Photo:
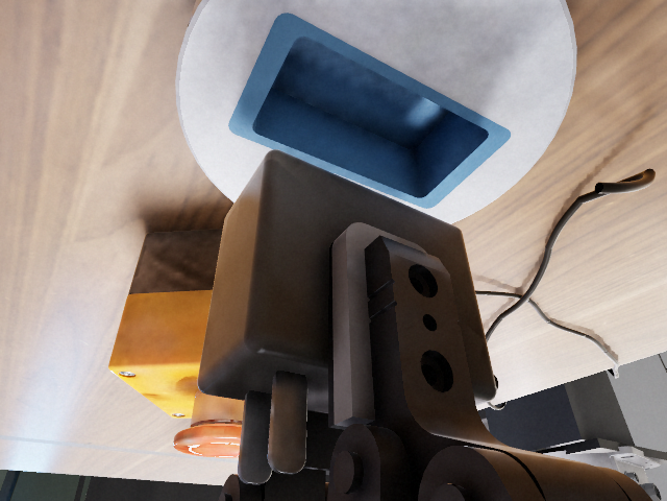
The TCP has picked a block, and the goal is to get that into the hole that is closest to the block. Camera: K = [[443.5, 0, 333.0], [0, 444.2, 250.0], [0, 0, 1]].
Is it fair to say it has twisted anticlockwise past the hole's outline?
No
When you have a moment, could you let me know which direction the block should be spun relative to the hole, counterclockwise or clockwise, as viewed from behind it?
Counterclockwise
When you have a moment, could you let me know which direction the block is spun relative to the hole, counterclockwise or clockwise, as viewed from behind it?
Clockwise
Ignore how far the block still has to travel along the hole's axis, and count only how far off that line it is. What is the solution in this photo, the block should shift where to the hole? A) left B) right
B
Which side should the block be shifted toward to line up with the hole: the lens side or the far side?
the lens side
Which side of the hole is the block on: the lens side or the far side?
the far side
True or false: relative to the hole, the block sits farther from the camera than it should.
True
